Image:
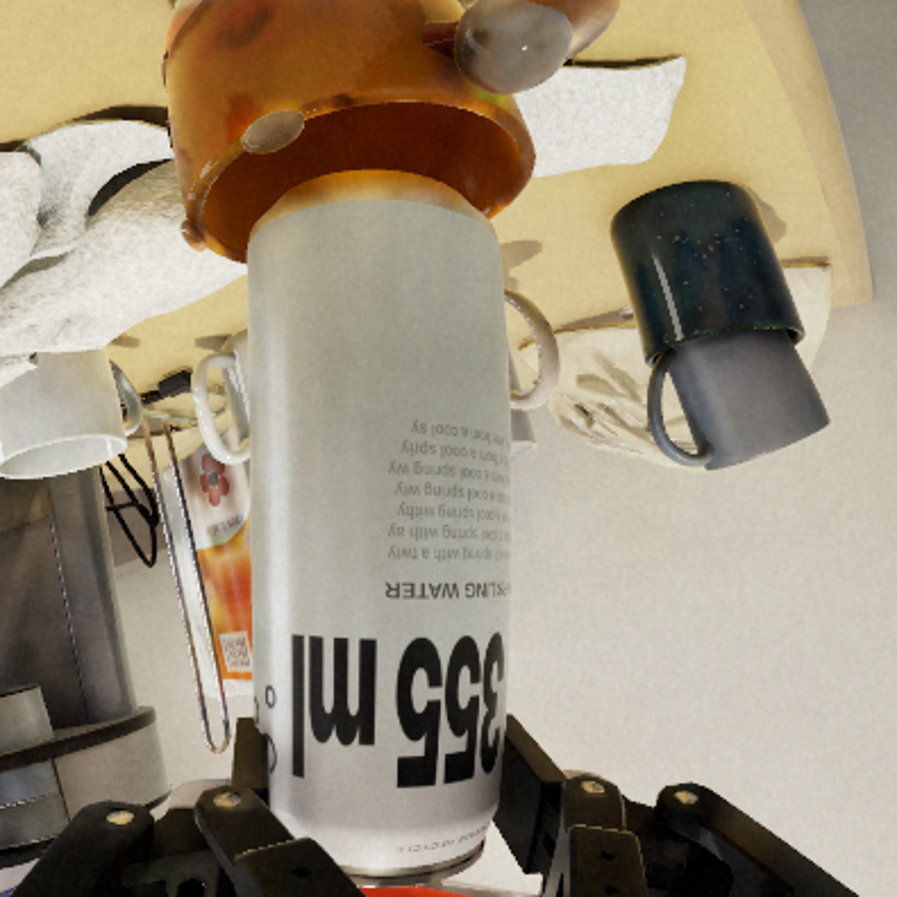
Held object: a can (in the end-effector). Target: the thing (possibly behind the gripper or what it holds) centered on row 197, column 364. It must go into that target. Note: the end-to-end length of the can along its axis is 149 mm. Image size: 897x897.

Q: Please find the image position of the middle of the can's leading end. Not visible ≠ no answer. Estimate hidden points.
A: (371, 213)

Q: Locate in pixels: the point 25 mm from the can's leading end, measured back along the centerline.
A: (376, 308)

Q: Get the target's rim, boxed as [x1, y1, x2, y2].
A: [202, 103, 521, 266]

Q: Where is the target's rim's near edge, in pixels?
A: (335, 110)

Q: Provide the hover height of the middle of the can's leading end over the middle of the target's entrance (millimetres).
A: 7.8 mm

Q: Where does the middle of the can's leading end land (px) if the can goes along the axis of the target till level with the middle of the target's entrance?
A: (363, 187)

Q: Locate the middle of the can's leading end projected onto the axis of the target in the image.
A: (372, 222)

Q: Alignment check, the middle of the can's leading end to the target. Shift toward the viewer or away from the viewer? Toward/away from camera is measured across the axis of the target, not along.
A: Away

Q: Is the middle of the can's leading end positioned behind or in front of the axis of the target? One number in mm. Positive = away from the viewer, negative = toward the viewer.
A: -4.9

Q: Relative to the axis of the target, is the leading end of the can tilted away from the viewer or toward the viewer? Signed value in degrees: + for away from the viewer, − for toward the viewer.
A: 0

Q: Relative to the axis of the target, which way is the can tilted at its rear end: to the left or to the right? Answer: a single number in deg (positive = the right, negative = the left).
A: -12

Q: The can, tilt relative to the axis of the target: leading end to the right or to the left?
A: Right
